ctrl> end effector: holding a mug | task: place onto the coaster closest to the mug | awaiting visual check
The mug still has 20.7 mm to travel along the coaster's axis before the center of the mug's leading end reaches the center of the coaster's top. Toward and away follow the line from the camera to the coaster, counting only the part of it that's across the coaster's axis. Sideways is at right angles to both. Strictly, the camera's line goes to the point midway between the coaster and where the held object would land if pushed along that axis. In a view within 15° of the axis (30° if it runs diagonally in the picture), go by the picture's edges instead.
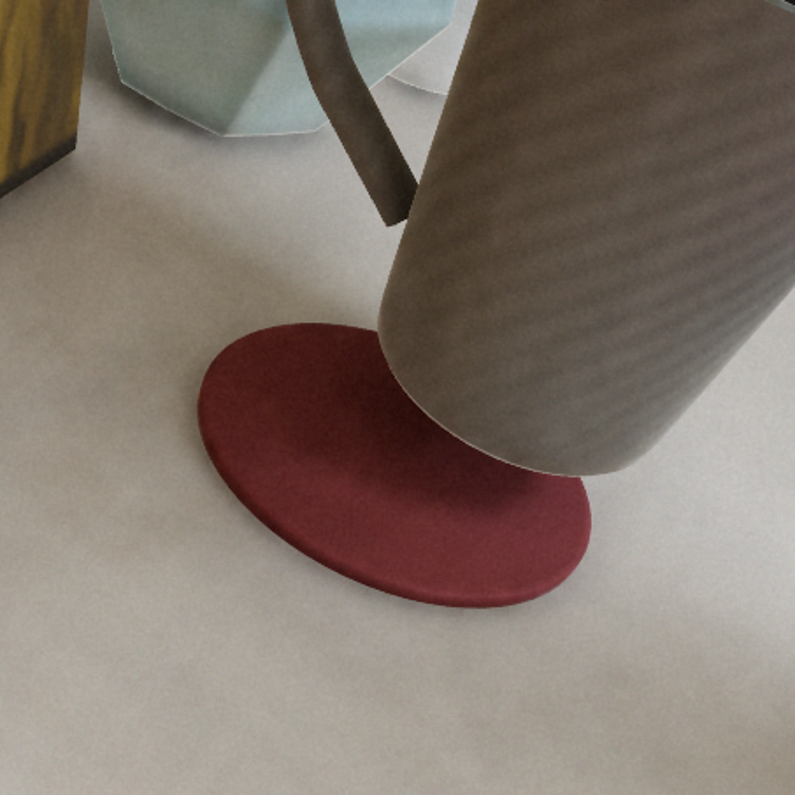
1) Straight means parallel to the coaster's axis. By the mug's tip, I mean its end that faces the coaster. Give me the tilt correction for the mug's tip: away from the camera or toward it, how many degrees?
Toward the camera, 3°
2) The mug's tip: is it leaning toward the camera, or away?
away
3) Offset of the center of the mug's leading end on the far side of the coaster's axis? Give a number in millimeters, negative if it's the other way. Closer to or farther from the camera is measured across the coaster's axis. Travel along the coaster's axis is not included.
13
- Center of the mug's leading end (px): (515, 375)
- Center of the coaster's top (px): (400, 449)
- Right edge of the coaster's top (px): (591, 544)
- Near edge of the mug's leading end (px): (478, 454)
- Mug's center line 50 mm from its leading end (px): (627, 174)
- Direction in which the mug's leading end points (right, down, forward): [-0.30, 0.64, 0.71]
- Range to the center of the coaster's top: 37.6 cm
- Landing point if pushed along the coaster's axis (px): (475, 451)
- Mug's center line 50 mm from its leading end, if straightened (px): (625, 167)
